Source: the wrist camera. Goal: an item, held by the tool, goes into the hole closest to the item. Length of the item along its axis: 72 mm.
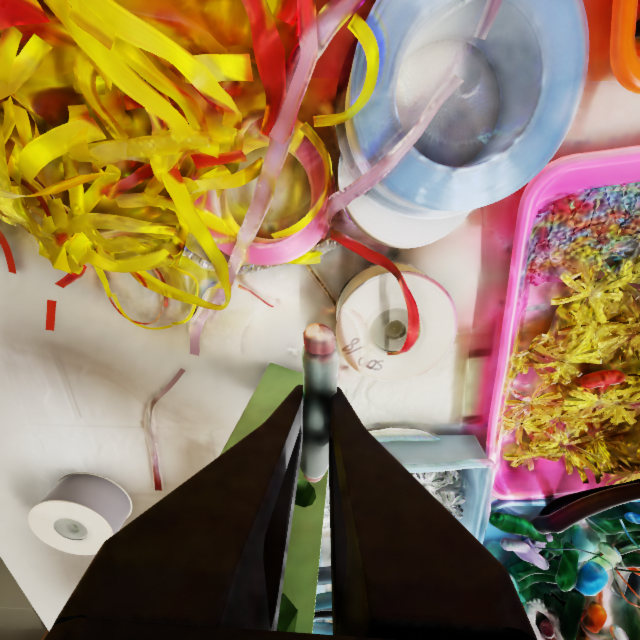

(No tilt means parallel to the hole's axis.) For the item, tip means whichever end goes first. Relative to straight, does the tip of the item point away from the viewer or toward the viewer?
away
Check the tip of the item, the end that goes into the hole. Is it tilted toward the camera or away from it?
Away from it
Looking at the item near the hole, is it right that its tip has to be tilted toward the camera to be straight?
Yes
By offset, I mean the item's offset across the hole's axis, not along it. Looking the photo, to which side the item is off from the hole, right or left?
Right
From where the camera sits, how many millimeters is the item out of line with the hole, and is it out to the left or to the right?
1.6 mm, to the right
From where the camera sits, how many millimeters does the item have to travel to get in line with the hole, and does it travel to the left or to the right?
1.6 mm, to the left
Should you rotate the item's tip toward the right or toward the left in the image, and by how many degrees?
Toward the left, 13.5°
